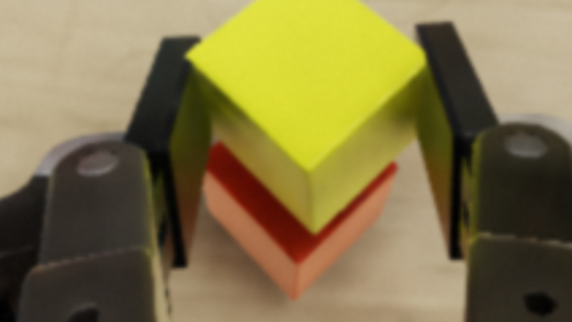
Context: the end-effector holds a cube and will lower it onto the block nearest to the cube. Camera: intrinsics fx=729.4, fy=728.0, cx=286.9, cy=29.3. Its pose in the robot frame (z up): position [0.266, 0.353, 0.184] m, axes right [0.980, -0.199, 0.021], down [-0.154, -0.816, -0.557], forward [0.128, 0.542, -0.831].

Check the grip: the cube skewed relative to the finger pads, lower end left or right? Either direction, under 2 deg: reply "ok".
ok

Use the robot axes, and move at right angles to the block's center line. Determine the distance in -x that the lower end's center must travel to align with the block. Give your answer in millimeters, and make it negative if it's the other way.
3

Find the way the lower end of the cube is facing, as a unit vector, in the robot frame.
[0.08, -0.02, -1.00]

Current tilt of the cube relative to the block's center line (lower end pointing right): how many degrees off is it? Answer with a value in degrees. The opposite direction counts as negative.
5

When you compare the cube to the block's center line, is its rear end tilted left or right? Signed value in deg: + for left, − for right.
5

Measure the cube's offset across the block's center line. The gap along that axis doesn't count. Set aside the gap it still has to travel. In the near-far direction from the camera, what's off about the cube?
It's too far from the camera.

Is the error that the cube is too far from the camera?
Yes

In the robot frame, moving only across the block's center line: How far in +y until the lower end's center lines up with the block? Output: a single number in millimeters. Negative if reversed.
-2

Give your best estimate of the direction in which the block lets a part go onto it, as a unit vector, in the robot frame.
[0.00, 0.00, -1.00]

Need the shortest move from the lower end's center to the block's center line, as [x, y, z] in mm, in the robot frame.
[-3.2, -1.9, 0.0]
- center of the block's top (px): (298, 161)
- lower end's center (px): (313, 133)
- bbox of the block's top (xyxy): [195, 73, 401, 265]
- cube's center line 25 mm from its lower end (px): (308, 68)
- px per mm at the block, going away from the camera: 4.5
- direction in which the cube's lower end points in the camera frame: [0.07, 0.56, 0.83]
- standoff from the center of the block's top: 8 mm
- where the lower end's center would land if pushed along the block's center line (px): (311, 150)
